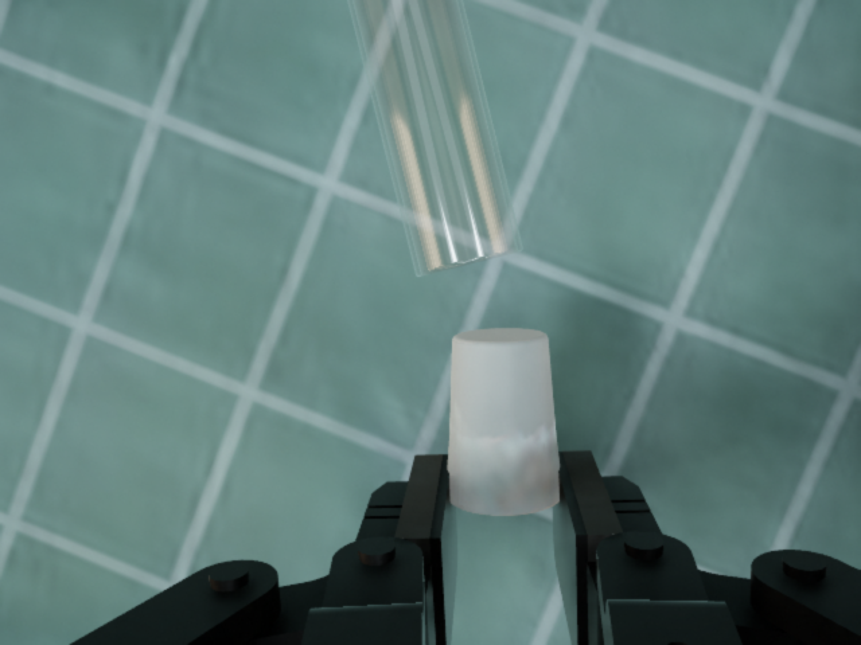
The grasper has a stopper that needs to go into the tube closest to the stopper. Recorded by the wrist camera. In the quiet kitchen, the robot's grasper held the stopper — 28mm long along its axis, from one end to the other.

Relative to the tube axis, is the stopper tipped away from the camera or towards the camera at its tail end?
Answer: Away

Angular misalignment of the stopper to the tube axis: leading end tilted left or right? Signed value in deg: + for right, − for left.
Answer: 12

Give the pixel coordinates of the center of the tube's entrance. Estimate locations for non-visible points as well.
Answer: (469, 263)

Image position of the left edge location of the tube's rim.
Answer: (420, 275)

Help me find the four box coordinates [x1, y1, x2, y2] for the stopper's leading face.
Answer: [451, 327, 548, 341]

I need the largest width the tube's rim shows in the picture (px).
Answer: 101 px

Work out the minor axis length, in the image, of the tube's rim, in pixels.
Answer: 2 px

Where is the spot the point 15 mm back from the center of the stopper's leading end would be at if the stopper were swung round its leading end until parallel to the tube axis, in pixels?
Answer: (521, 421)

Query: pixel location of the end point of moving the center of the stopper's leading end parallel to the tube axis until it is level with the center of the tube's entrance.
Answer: (481, 260)
